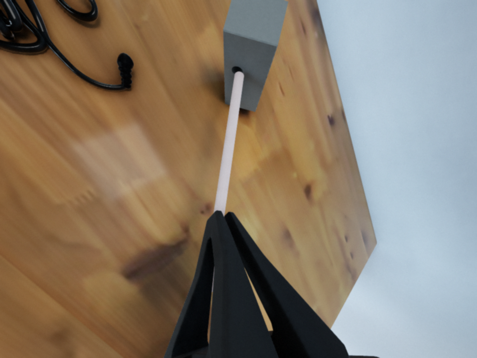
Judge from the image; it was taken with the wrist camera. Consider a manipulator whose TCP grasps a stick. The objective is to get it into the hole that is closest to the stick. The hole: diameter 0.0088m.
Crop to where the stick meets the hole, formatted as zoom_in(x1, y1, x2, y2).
zoom_in(200, 30, 300, 130)
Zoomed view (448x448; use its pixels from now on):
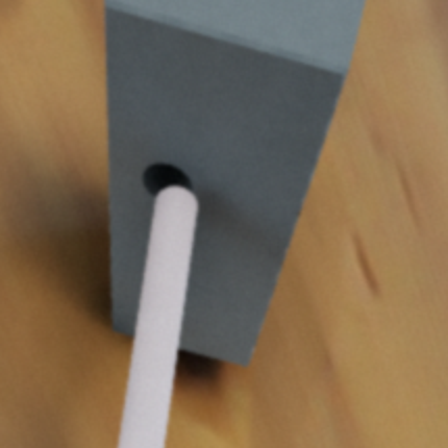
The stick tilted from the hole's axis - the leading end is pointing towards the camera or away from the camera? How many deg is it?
Away, 5.1°
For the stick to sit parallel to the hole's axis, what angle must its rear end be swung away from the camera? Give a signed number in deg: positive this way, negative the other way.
5.1
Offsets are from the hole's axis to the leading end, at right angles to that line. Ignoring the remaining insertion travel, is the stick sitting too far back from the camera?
No.
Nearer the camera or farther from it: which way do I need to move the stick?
Farther from it.
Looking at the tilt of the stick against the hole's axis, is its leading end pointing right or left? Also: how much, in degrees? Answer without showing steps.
Left, 5.4°
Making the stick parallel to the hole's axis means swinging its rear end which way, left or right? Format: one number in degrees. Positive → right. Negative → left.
-5.4
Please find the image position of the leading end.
(177, 201)
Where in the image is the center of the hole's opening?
(167, 184)
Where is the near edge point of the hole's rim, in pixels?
(172, 165)
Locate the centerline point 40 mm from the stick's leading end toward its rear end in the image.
(145, 416)
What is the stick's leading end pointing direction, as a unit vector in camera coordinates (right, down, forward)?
[0.13, -0.98, 0.18]
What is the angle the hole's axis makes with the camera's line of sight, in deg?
52.2°
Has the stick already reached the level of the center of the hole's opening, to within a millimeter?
No
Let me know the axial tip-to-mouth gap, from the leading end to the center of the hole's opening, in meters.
0.0036 m
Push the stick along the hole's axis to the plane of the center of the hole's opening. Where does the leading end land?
(182, 182)
